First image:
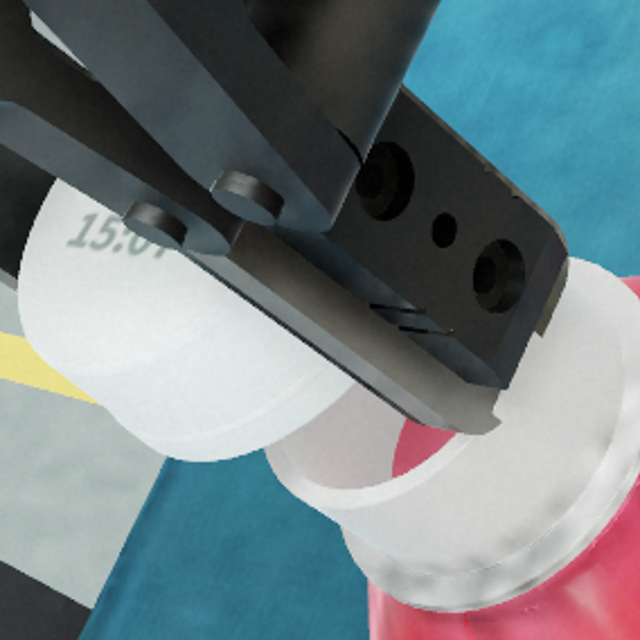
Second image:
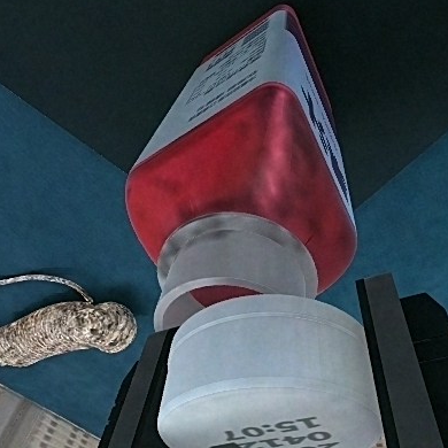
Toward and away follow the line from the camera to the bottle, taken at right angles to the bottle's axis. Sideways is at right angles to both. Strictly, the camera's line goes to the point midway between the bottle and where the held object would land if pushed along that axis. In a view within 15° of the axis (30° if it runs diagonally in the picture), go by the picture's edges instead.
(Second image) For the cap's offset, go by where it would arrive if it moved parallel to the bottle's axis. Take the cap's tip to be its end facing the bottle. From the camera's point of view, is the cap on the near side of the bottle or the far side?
The near side.
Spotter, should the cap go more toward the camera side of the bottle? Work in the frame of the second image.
No
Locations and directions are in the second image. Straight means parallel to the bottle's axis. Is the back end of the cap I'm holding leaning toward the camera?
No.
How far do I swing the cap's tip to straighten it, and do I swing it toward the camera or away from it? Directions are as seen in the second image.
3.4°, away from the camera
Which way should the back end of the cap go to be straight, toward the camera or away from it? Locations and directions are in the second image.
Toward the camera, by 3.4°.
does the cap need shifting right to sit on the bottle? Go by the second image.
no
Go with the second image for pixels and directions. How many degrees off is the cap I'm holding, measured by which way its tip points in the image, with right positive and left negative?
-2.4°
